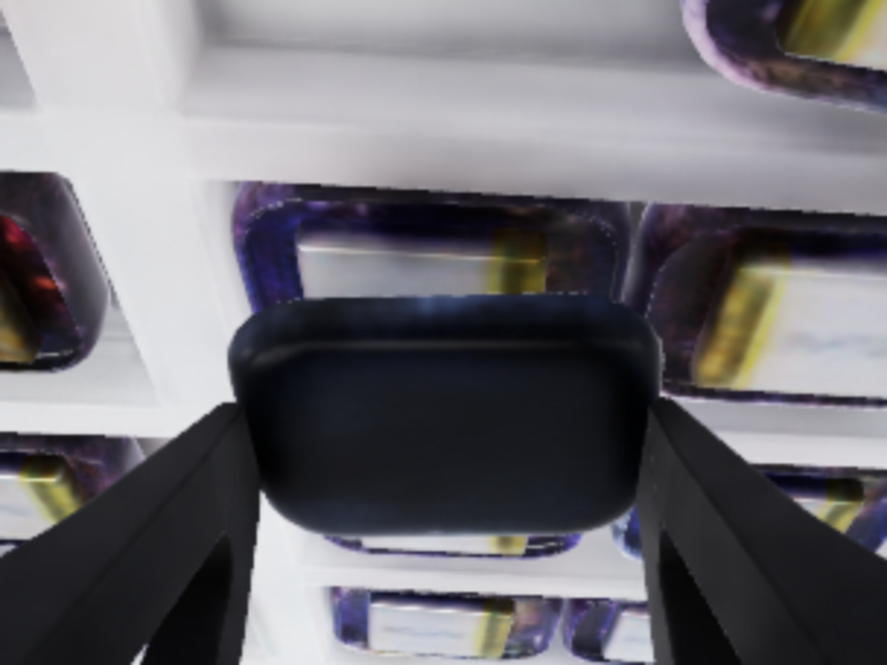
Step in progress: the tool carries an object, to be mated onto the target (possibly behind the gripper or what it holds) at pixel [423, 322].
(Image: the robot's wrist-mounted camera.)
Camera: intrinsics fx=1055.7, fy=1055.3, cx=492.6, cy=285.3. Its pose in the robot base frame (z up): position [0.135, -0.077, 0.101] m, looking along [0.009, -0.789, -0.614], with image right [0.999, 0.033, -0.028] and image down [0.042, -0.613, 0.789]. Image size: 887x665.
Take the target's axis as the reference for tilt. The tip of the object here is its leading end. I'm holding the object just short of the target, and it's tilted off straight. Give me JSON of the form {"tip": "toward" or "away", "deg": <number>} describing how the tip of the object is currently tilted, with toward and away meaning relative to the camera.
{"tip": "away", "deg": 11}
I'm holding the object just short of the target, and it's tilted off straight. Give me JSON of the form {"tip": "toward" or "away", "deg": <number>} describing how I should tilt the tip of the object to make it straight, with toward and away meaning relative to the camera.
{"tip": "toward", "deg": 11}
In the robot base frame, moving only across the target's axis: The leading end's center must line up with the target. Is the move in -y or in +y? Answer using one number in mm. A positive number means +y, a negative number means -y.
-2.9
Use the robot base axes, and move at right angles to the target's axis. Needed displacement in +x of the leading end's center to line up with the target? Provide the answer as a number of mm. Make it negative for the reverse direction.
-4.1
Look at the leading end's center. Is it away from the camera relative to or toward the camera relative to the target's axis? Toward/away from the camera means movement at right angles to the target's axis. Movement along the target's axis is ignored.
toward
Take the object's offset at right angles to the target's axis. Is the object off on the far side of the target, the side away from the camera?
No
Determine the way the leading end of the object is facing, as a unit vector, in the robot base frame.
[-0.02, -0.18, -0.98]
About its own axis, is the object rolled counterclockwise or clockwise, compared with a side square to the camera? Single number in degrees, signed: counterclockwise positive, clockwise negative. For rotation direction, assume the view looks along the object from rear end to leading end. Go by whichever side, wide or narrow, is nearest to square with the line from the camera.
5
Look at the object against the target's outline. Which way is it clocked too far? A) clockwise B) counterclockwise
B
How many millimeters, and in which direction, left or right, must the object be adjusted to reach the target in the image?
3.9 mm, left
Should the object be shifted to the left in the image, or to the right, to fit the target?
It should be shifted to the left.
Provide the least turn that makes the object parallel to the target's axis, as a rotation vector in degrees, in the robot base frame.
[10, -1, 0]
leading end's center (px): (449, 421)
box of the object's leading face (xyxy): [208, 288, 671, 527]
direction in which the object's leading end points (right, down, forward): [0.00, -0.66, 0.75]
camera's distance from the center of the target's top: 13.1 cm
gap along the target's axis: 15.7 mm
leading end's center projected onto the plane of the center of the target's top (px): (456, 309)
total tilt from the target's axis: 11°
